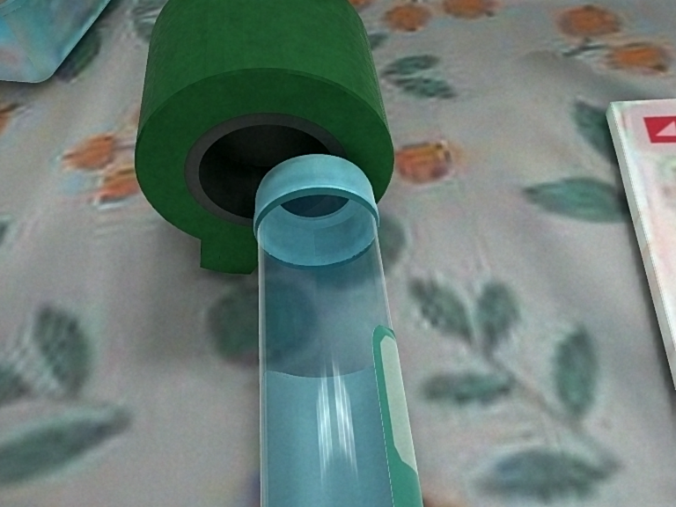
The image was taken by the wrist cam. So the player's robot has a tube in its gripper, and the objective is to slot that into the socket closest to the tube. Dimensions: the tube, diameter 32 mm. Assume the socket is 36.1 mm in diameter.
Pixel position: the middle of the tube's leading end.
(313, 192)
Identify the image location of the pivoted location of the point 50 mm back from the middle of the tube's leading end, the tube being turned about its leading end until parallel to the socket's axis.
(332, 362)
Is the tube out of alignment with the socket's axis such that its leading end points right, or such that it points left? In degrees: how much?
Right, 1°
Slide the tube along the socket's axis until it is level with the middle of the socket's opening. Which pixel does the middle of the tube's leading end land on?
(312, 181)
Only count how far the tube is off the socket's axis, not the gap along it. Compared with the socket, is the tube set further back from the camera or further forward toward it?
Further back
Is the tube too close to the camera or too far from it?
Too far
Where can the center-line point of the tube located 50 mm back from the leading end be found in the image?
(328, 361)
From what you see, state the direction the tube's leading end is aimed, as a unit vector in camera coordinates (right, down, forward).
[-0.09, -0.80, 0.60]
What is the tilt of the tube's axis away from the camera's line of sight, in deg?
47°
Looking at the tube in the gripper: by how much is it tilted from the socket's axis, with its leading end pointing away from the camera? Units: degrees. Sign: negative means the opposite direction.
1
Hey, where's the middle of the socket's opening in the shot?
(268, 176)
